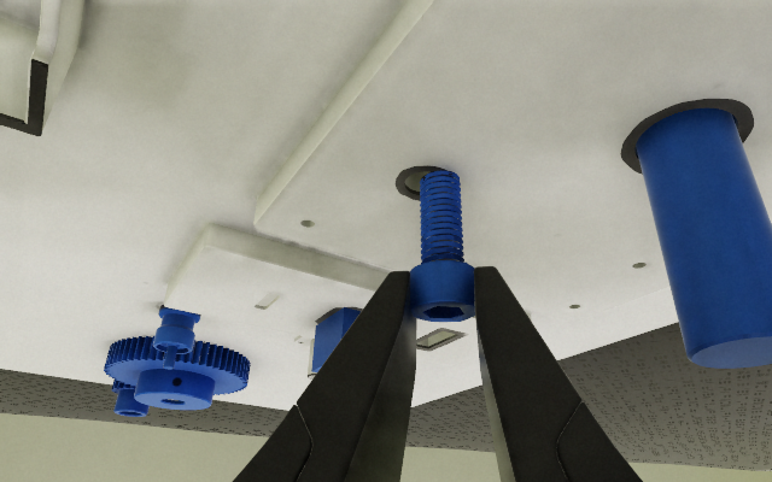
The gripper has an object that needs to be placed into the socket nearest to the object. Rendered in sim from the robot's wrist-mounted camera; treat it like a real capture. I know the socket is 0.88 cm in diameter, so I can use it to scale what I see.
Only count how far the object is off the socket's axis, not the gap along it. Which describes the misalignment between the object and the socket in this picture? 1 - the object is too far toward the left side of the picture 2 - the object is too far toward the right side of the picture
2
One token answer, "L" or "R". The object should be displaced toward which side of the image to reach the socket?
L
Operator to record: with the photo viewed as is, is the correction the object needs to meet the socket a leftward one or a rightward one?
Leftward
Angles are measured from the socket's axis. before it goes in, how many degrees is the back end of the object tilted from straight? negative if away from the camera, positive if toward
-4°
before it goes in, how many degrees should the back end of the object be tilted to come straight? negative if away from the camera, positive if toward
+4°
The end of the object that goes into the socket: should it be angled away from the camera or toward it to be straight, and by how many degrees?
Away from the camera, 4°
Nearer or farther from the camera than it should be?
nearer
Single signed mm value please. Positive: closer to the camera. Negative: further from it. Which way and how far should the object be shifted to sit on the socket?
-2
